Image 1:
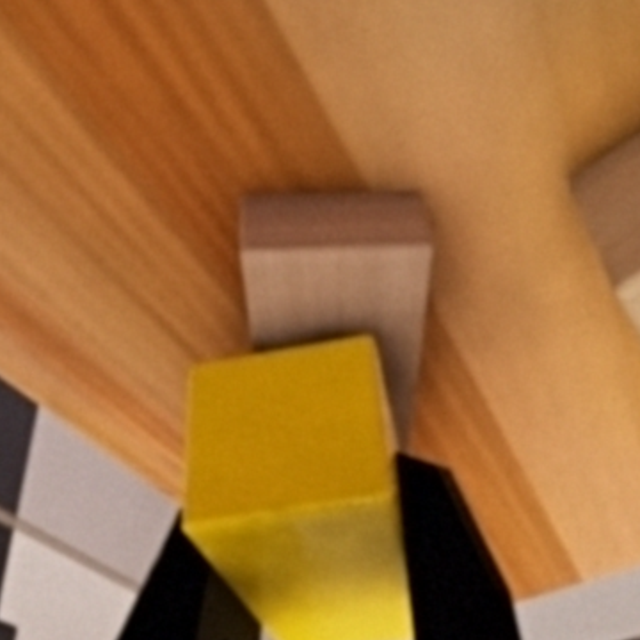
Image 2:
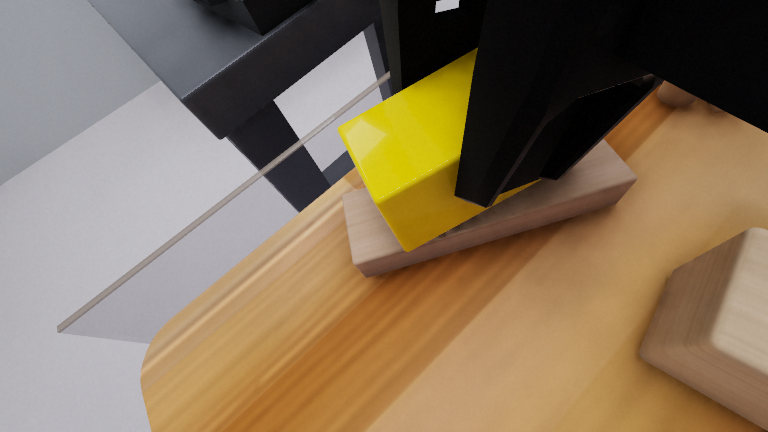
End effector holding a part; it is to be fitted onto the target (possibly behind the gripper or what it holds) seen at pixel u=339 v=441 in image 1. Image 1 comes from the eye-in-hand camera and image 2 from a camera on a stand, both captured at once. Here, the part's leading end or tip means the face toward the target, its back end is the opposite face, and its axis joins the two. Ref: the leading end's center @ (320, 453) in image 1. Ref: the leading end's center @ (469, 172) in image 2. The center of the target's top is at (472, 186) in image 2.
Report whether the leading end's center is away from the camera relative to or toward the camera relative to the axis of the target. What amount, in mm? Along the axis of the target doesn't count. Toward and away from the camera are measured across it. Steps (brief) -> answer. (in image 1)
Image 1: leading end at (320, 453), target at (339, 441)
Image 2: leading end at (469, 172), target at (472, 186)
Let g be the gap along the axis, d the offset away from image 1's camera, and s the offset to the right in image 1
s ≈ -3.8 mm
In image 1 it looks 1.9 mm out along the axis: 0.78 g + 0.63 d + 0.01 s = 1.9
In image 2 it looks -1.2 mm across the axis (right is positive): -0.9 d + 0.44 s = -1.2
Solving: g = 2.9 mm, d = -0.5 mm
So: 0.5 mm toward
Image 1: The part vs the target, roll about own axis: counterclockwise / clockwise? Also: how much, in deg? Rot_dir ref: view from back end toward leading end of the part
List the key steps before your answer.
Across its leading end, its midline runs from (246, 465) to (396, 441)
Matched to the target, that would run from (242, 457) to (397, 449)
So it's rolled about 11° counterclockwise
So: 11° counterclockwise
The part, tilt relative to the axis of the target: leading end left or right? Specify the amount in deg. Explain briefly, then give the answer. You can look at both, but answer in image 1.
Leading end at (320, 453)
30 mm back along its center line: (330, 597)
If it were straight, that would be at (333, 591)
The difference has a component of 3.5 px left
At about 5.86 px/mm, that's 3.5 / 5.86 = 0.6 mm
Its back end leans asin(0.6 / 30) = 1° that way, so its leading end points right
So: 1° right
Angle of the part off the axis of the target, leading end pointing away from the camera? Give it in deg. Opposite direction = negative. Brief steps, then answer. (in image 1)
If it were straight, the part would be seen about 52° from end-on
It's seen about 56° from end-on
Its back end leans 56 - 52 = 4° away from the camera, so its leading end points toward the camera
So: -4
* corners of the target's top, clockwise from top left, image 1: (237, 251), (437, 244), (397, 551), (279, 560)
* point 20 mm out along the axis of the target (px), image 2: (475, 144)
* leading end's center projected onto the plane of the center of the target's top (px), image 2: (469, 177)
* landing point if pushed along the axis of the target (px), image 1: (319, 441)
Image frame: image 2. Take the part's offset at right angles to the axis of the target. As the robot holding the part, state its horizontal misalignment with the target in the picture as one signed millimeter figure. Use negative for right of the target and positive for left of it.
+1.2 mm
